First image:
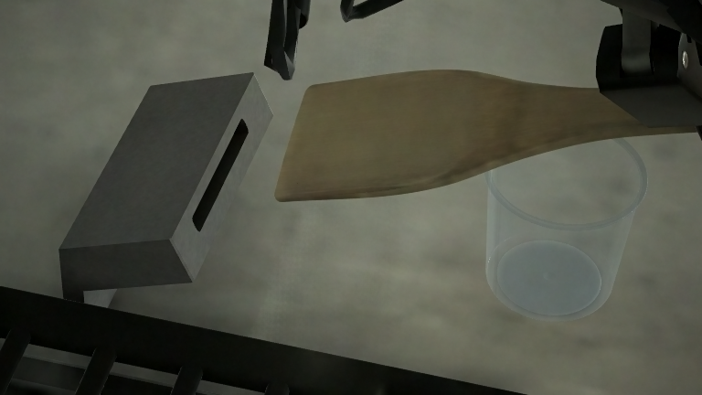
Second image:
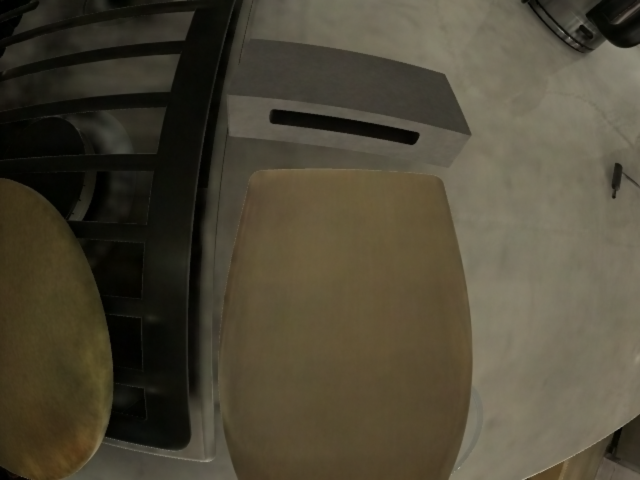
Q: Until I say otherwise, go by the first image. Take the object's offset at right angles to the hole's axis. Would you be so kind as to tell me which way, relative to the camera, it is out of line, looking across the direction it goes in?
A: Toward the camera
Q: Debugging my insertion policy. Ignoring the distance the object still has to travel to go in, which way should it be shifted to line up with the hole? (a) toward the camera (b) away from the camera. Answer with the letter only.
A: b
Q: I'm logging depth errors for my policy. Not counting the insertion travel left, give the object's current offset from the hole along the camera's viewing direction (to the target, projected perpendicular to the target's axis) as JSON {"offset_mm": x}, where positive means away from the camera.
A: {"offset_mm": -13}
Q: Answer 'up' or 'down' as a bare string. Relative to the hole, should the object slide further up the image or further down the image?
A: down
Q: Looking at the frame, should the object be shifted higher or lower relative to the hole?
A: Lower
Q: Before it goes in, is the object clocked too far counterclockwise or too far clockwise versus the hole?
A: counterclockwise
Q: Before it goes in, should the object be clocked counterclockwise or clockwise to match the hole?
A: clockwise
